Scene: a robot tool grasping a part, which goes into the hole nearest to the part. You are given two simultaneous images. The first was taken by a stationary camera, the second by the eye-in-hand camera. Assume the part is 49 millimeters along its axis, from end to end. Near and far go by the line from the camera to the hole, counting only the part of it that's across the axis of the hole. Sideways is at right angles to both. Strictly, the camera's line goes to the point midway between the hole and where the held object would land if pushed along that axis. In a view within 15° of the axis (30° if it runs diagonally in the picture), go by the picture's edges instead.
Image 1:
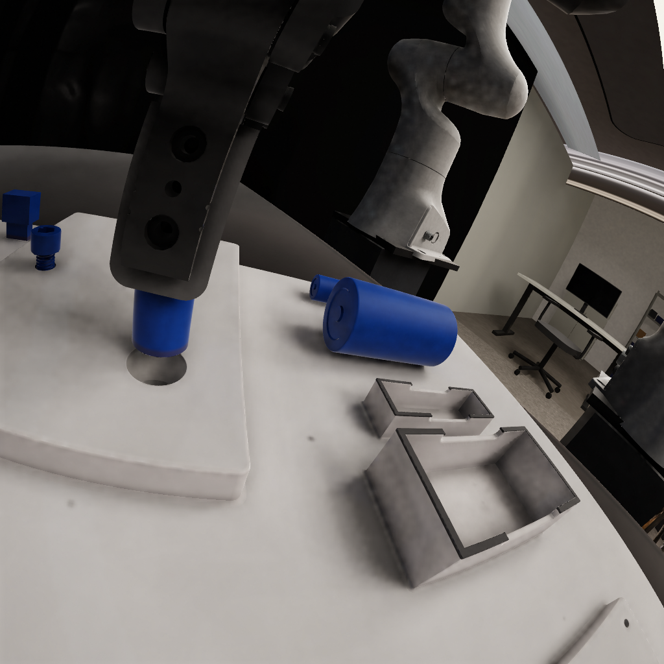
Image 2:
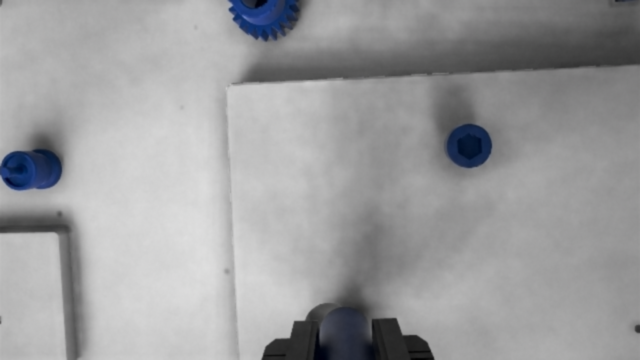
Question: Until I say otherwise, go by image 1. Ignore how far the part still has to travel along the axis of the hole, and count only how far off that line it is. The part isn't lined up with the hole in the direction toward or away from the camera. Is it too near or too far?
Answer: Too far
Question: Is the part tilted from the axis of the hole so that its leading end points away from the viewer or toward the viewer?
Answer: Toward
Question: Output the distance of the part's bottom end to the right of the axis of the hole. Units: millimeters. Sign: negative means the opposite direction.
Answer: 1
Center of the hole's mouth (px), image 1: (156, 363)
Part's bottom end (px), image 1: (160, 342)
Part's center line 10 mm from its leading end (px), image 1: (162, 309)
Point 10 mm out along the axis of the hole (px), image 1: (159, 332)
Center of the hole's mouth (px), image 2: (329, 328)
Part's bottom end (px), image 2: (345, 331)
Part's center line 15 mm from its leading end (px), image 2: (346, 347)
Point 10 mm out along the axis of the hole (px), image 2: (326, 339)
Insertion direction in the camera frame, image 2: [0.11, -0.07, 0.99]
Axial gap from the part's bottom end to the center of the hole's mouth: 3 mm
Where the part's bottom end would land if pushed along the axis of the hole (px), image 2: (345, 327)
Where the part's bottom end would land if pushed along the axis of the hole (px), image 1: (159, 351)
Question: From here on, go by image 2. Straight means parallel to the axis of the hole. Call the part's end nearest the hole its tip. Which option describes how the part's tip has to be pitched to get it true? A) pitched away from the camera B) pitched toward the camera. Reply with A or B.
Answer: B
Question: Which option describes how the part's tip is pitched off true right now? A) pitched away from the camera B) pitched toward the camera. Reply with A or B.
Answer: A
